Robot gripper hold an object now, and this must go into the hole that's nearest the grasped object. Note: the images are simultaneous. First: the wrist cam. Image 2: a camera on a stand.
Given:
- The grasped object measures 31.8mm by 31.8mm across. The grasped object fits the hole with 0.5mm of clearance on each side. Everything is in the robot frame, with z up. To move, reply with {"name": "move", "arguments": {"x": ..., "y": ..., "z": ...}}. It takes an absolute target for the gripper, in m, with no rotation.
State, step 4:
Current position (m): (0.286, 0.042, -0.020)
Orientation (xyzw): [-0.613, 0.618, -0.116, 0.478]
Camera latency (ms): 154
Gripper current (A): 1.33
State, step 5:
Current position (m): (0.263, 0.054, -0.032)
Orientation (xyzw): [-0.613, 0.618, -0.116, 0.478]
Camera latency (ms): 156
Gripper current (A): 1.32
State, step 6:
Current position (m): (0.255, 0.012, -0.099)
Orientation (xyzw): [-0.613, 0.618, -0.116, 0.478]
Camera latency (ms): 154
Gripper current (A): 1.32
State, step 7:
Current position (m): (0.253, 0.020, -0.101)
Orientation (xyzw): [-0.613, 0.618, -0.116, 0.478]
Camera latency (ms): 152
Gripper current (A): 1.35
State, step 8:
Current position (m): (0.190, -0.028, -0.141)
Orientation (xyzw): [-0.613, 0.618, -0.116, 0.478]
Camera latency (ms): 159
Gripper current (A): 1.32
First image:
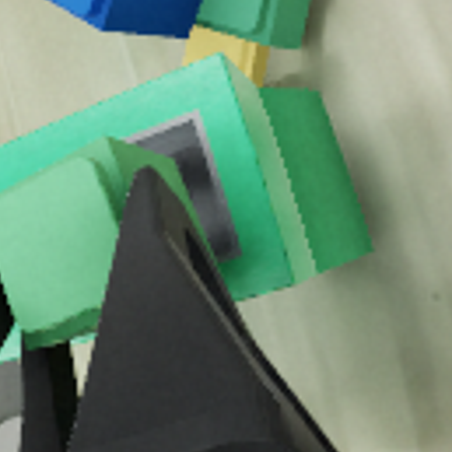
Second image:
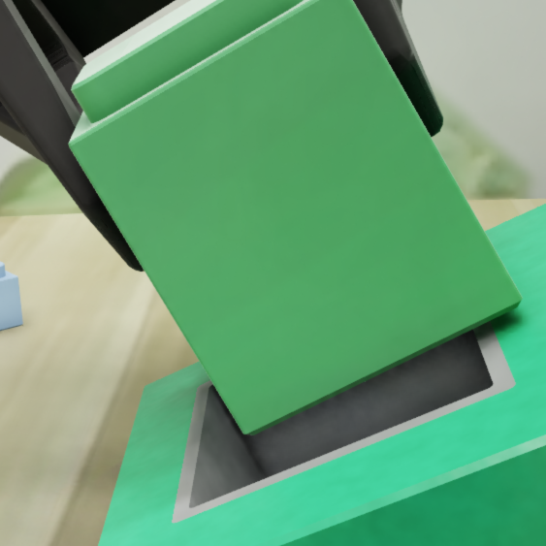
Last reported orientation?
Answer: [-0.613, 0.618, -0.116, 0.478]
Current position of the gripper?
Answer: (0.190, -0.028, -0.141)
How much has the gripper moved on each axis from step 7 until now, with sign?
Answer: (-0.063, -0.048, -0.040)
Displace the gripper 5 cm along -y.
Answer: {"name": "move", "arguments": {"x": 0.190, "y": -0.078, "z": -0.141}}
